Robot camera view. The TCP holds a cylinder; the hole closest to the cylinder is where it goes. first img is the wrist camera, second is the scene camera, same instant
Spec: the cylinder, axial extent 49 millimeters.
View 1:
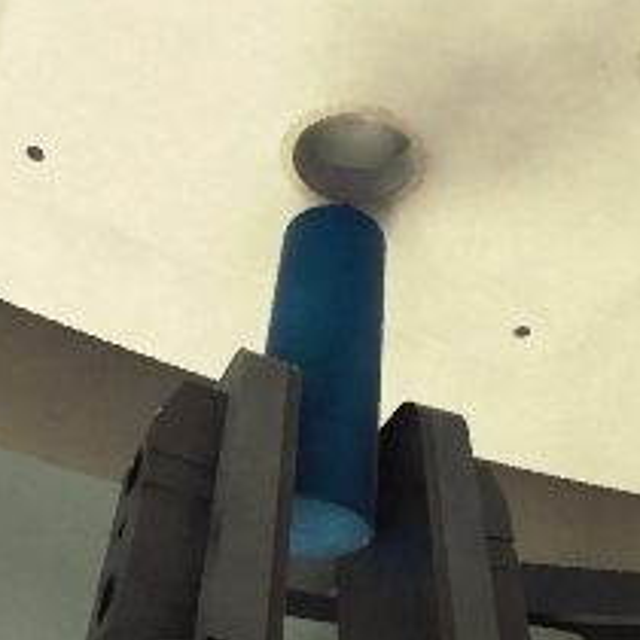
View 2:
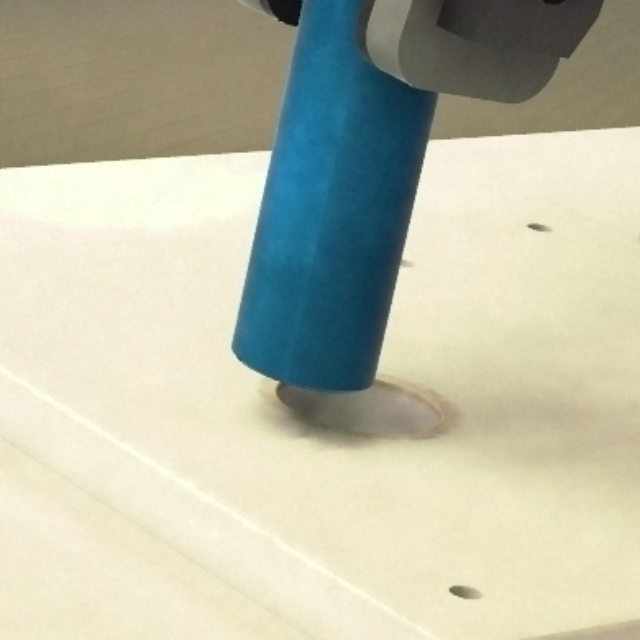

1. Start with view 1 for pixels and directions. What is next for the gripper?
Swing the cylinder's tail end 4.4 deg further from the camera, pivoting on its leading end. Shift the cylinder 1.6 mm to the right and 11.6 mm nearer to the camera. Then push it straight in.
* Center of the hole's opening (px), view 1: (353, 161)
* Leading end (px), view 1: (334, 241)
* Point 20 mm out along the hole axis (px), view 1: (343, 263)
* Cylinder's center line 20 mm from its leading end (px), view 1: (325, 341)
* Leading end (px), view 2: (300, 370)
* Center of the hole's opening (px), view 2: (359, 402)
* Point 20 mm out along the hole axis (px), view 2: (390, 224)
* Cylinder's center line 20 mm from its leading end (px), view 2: (341, 186)
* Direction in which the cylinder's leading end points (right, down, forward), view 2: [-0.20, 0.92, 0.33]
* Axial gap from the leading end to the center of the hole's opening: 5.7 mm
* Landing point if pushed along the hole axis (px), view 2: (292, 421)
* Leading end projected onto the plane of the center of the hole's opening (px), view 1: (337, 215)
